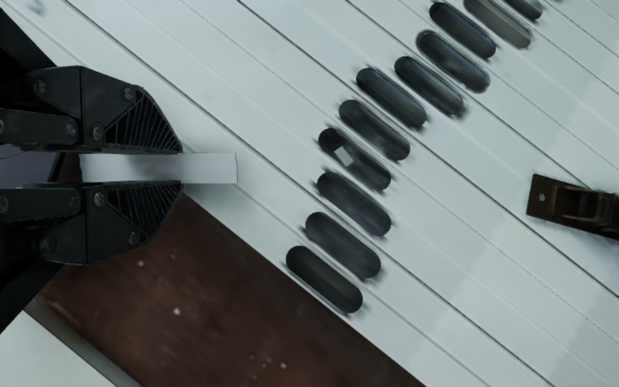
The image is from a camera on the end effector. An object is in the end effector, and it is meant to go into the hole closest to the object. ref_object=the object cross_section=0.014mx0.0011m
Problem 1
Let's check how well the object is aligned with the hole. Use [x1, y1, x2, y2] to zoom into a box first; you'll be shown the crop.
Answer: [30, 110, 190, 270]
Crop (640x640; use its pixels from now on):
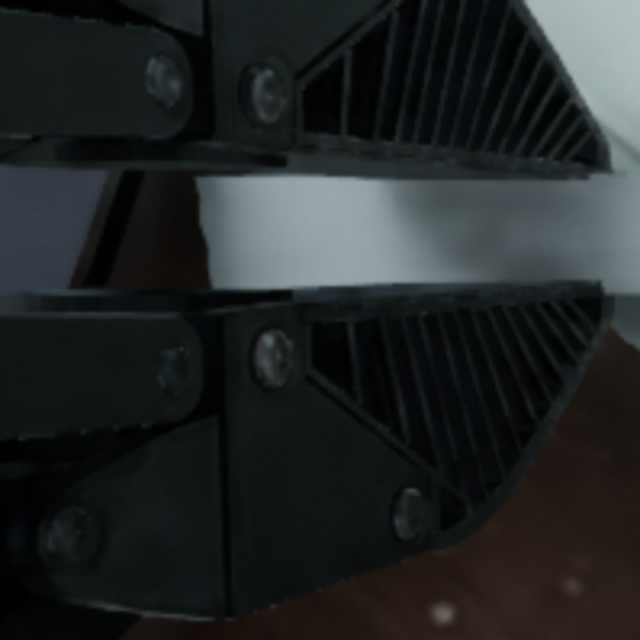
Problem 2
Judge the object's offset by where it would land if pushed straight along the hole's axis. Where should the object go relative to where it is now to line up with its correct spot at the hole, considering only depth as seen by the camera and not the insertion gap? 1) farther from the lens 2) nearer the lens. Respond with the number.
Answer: 2
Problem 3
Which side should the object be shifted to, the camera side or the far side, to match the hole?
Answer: The camera side, 9.2 mm.
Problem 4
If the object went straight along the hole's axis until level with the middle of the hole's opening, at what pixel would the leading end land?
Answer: [160, 224]
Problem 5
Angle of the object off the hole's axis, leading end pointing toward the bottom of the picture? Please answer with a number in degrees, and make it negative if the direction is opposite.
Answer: 12.2
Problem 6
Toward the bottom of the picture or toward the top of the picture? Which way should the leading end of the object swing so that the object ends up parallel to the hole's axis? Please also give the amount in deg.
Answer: up, 12.2°
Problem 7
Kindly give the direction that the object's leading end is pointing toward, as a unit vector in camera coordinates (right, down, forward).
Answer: [-0.99, 0.00, 0.10]
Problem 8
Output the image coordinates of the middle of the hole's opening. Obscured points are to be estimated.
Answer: [116, 224]
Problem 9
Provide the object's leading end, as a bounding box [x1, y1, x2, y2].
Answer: [192, 175, 217, 293]
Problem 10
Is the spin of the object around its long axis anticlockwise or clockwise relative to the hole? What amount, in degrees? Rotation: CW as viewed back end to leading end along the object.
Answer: anticlockwise, 25.3°
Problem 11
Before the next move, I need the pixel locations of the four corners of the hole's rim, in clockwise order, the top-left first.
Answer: [131, 147], [150, 157], [101, 301], [80, 294]
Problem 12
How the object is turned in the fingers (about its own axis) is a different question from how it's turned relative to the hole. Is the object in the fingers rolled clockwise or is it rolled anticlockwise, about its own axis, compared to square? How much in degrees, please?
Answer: anticlockwise, 11.2°
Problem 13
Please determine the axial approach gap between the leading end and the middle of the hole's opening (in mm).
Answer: 5.2 mm
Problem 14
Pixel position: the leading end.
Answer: [204, 234]
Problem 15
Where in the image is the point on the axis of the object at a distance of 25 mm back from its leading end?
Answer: [405, 234]
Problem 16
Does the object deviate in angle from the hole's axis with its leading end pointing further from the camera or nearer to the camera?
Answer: further
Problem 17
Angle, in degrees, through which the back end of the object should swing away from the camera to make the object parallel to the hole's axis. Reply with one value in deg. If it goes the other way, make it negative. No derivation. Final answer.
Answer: 10.2
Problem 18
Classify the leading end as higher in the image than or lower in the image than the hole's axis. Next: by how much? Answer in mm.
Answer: higher, 1.2 mm
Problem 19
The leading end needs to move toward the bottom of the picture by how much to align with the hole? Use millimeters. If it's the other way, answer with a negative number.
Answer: 1.2
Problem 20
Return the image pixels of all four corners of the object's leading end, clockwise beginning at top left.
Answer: [192, 176], [198, 175], [217, 291], [211, 293]
